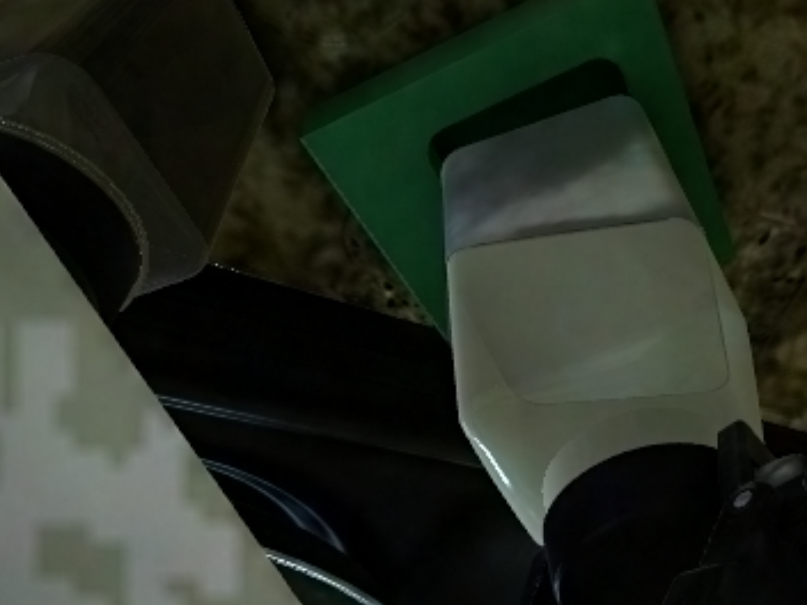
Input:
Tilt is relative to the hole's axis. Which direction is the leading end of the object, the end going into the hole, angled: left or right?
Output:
left

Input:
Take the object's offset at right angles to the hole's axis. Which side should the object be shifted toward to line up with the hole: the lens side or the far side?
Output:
the lens side

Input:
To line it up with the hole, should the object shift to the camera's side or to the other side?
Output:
the camera's side

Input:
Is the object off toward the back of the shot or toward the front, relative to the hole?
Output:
Toward the back

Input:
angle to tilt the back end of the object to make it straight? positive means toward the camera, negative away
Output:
+3°

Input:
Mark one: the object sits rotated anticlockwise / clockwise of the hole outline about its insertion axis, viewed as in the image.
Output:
clockwise

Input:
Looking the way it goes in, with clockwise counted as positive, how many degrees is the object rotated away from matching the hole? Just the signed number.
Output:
+7
